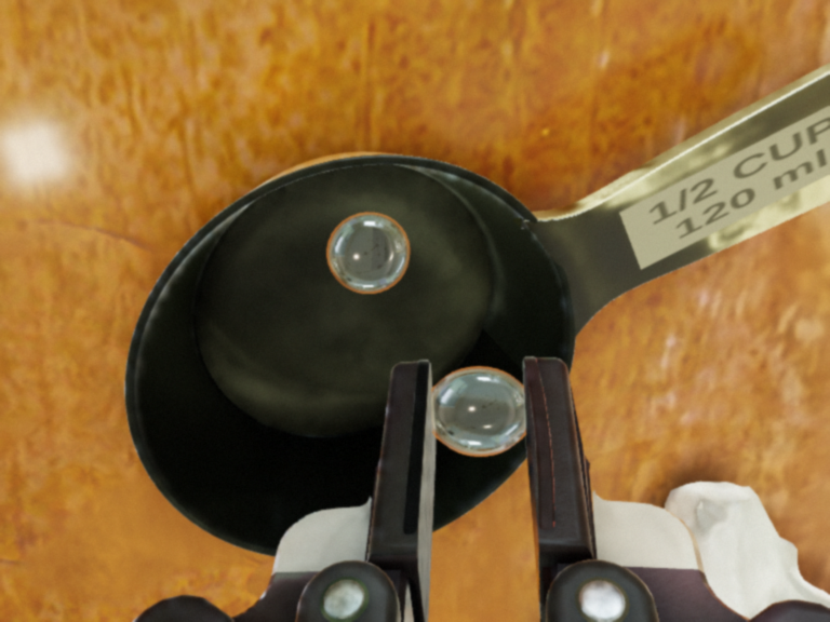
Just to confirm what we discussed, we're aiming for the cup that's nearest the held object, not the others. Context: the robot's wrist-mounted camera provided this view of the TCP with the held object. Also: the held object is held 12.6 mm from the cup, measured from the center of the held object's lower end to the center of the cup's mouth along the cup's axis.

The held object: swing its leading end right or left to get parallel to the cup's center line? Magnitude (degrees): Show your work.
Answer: Leading end at [478, 396]
10 mm back along its center line: [479, 442]
If it were straight, that would be at [493, 427]
The difference has a component of 16.6 px left
At about 6.34 px/mm, that's 16.6 / 6.34 = 2.6 mm
Its back end leans asin(2.6 / 10) = 15° that way, so its leading end points right
=> 15° left
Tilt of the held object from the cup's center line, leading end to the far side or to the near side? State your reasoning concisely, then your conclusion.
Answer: If it were straight, the held object would be seen about 32° from end-on
It's seen about 45° from end-on
Its back end leans 45 - 32 = 13° to the far side, so its leading end points to the near side
=> near side
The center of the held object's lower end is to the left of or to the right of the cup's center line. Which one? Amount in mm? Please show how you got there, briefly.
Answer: Leading end at [478, 396], cup at [357, 380]
Gap along the axis ≈ 12.6 mm
Pushed straight in, it lands at [463, 364]
Its miss has a component of 106.7 px right
Scale that way ≈ 5.47 px/mm
Offset = 106.7 / 5.47 = 19.5 mm
=> 19.5 mm right
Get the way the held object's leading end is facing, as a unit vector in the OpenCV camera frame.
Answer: [0.06, -0.63, 0.78]
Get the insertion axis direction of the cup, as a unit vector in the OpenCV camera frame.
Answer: [-0.14, -0.38, 0.91]
